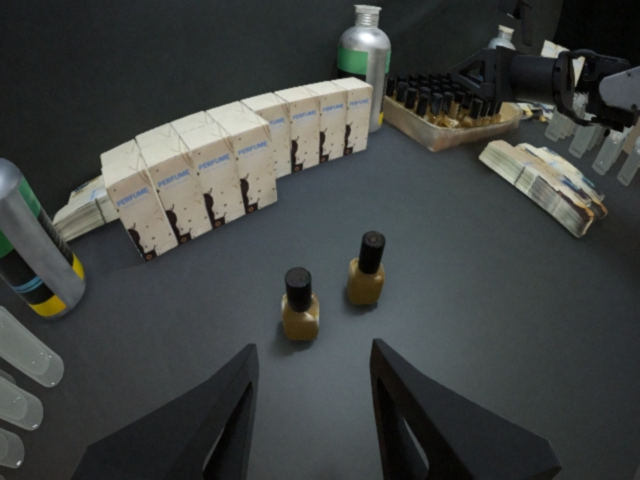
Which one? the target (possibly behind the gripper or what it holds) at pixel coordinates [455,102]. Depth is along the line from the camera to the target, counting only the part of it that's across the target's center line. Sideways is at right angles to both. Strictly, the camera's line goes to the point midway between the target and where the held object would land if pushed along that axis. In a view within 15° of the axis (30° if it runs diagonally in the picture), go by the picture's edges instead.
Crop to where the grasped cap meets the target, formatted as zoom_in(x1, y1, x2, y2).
zoom_in(410, 40, 510, 140)
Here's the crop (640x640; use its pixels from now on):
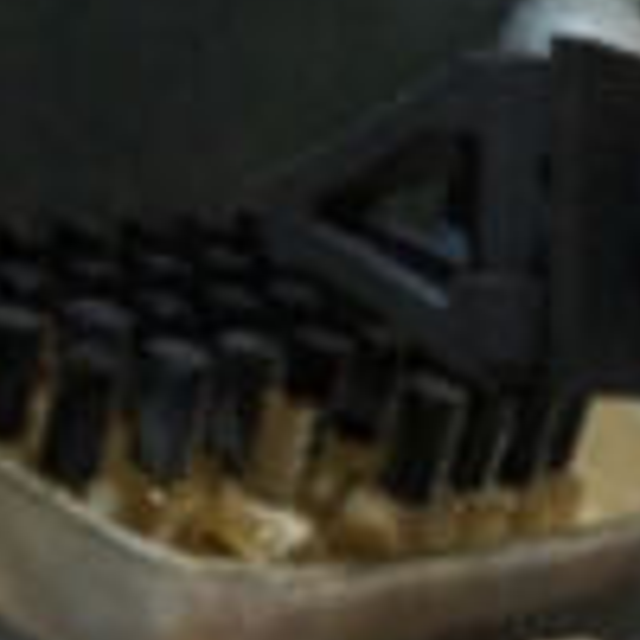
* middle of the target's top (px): x=291, y=400
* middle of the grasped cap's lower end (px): x=319, y=282
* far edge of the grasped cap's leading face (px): x=321, y=278
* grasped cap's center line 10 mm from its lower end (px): x=327, y=240
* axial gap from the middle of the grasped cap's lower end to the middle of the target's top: 29.4 mm
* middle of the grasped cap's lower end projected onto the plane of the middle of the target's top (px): x=291, y=400
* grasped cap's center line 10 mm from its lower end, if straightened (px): x=329, y=241

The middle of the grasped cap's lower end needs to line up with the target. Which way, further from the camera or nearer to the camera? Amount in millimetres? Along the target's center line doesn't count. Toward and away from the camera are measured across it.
Hard to tell from this view: somewhere between 16.0 mm nearer and 4.0 mm further. I'd look again from closer, or from another side.
